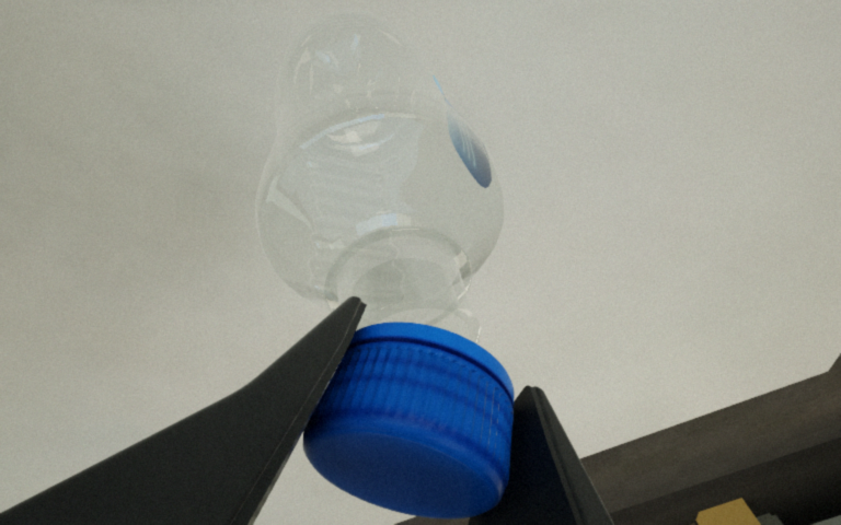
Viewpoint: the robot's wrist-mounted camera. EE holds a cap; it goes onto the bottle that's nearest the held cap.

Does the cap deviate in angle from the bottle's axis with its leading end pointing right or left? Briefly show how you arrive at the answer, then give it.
Leading end at [421, 382]
10 mm back along its center line: [408, 436]
If it were straight, that would be at [433, 437]
The difference has a component of 24.6 px left
At about 6.32 px/mm, that's 24.6 / 6.32 = 3.9 mm
Its tail end leans asin(3.9 / 10) = 23° that way, so its leading end points right
Answer: Right

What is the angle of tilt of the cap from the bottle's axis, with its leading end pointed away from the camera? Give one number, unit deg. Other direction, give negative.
4

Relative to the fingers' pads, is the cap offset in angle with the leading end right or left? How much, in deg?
Left, 2 deg

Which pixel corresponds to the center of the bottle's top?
[413, 348]

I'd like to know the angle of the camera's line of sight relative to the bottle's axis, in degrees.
55 deg

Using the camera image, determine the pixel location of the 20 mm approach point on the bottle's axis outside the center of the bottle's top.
[437, 453]

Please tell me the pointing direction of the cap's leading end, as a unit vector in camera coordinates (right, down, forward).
[0.21, -0.64, 0.74]

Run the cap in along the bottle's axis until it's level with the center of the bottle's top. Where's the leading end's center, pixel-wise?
[413, 347]

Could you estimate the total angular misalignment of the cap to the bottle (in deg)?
23 deg
